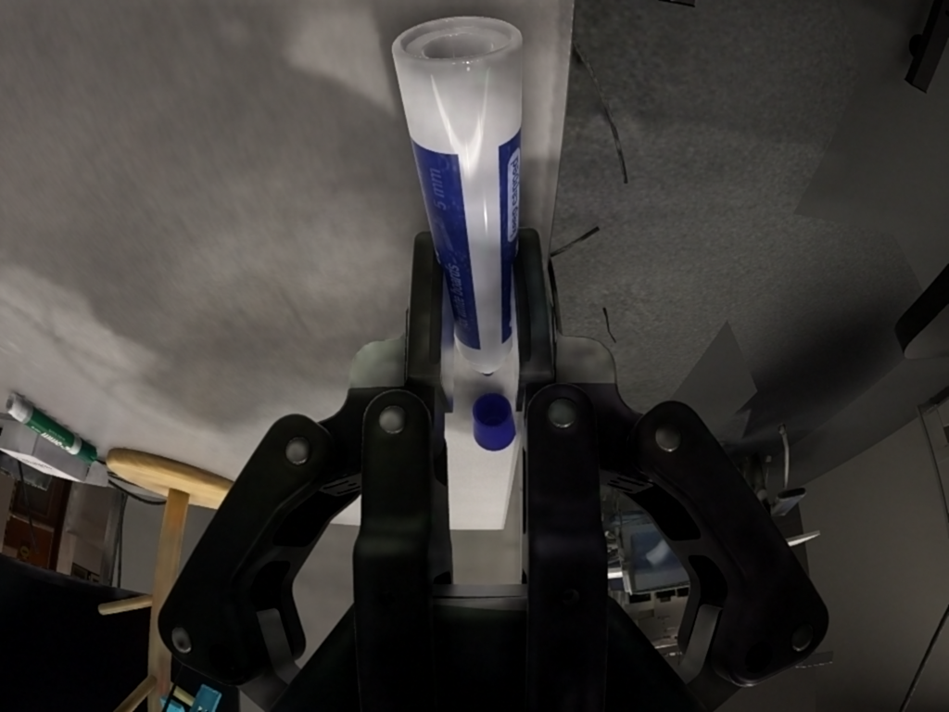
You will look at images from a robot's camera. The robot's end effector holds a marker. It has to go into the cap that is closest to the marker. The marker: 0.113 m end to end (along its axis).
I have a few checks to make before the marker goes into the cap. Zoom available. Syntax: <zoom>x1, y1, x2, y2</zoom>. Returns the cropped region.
<zoom>390, 300, 550, 460</zoom>
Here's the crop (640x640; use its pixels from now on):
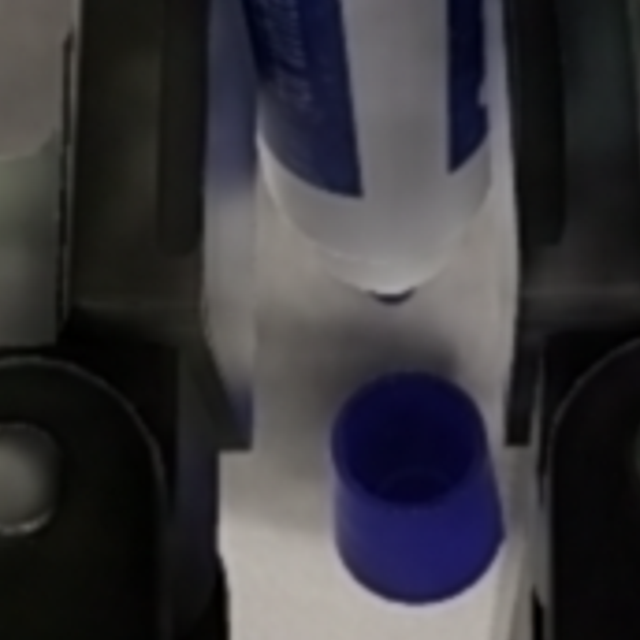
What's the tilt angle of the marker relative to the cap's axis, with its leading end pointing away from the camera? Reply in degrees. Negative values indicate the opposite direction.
6
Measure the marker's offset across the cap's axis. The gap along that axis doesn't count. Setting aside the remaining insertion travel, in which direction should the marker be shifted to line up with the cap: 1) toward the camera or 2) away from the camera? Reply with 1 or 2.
1
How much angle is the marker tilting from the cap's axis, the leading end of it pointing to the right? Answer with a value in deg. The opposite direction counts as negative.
-1
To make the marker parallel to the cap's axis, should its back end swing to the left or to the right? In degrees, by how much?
1 degree left
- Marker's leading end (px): (394,290)
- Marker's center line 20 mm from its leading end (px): (385,186)
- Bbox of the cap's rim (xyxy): [340, 379, 477, 502]
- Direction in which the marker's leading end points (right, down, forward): [0.06, 0.43, 0.90]
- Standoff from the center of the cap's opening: 24.3 mm
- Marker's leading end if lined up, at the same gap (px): (395,323)
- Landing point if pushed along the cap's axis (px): (407,410)
